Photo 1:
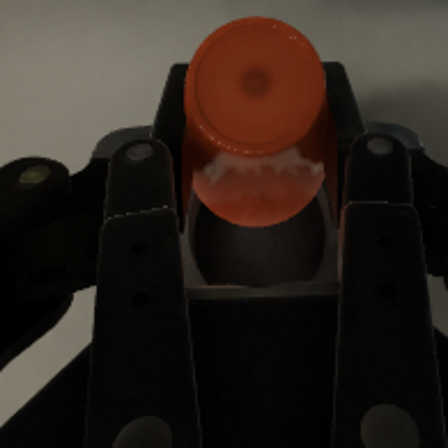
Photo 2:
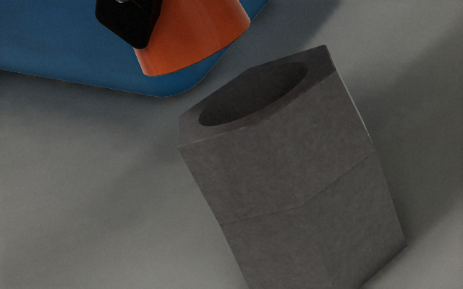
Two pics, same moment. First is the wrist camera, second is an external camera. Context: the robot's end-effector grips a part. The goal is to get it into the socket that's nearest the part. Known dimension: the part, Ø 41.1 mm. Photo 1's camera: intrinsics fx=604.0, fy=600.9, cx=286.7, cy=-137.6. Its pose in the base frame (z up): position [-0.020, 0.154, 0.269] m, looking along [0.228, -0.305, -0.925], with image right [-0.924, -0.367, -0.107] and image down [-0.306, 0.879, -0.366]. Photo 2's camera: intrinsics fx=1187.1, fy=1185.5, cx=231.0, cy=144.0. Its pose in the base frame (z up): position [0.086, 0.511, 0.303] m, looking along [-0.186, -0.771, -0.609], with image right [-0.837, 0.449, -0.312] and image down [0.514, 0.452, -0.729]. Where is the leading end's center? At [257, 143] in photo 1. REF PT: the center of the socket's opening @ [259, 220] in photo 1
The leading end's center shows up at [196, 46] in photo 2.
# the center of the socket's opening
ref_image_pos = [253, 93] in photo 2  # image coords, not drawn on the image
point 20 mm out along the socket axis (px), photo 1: [259, 205]
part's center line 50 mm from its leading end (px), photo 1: [255, 84]
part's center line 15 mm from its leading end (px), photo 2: [177, 8]
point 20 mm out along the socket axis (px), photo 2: [226, 42]
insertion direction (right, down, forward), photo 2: [0.45, 0.84, 0.30]
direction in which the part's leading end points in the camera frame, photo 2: [0.43, 0.84, 0.32]
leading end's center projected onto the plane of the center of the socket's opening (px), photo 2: [224, 98]
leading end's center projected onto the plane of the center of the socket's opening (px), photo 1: [258, 163]
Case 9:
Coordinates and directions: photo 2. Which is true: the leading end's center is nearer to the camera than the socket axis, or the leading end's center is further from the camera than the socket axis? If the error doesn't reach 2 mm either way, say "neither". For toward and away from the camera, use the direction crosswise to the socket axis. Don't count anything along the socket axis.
further
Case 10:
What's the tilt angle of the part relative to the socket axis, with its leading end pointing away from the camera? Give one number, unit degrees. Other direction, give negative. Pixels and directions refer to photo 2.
1
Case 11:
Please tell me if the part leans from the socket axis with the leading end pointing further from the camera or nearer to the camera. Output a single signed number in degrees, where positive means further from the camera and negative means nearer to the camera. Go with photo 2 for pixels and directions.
1
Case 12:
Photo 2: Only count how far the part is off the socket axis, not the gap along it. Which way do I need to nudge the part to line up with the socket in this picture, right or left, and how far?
Right, 9.6 mm
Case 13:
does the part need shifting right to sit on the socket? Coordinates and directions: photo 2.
yes
